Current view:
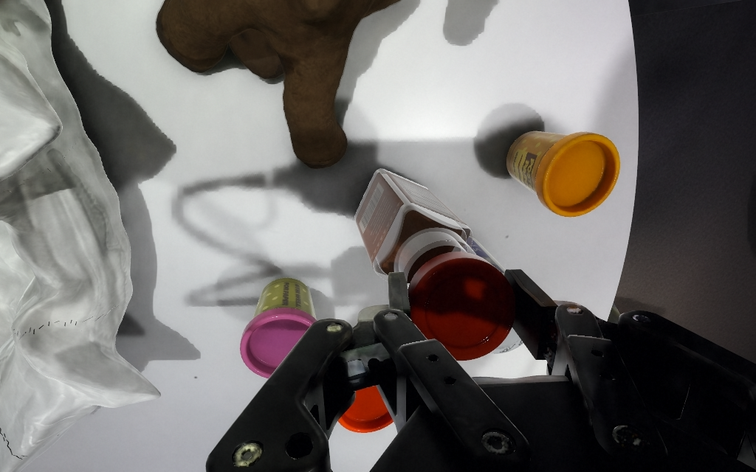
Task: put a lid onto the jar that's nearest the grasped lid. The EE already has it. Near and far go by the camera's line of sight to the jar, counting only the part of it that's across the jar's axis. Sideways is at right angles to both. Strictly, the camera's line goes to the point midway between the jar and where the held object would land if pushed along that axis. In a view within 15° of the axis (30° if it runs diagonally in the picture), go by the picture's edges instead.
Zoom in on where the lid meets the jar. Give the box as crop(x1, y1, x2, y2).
crop(350, 190, 550, 390)
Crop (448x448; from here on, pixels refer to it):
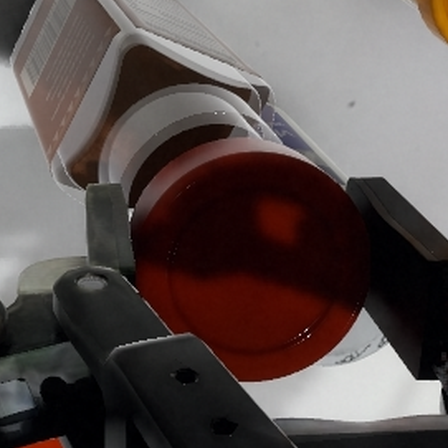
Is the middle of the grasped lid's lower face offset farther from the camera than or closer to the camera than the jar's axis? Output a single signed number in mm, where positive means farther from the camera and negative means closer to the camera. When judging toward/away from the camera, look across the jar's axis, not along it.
6.6
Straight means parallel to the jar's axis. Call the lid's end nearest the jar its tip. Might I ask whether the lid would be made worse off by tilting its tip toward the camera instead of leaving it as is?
No
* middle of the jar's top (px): (205,197)
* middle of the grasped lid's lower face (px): (237,247)
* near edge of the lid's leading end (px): (175,156)
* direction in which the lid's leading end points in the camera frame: [-0.01, -0.14, 0.99]
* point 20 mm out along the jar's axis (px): (242,251)
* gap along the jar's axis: 10.4 mm
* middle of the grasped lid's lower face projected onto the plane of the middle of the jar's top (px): (218,219)
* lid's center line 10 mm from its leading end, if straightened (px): (257,277)
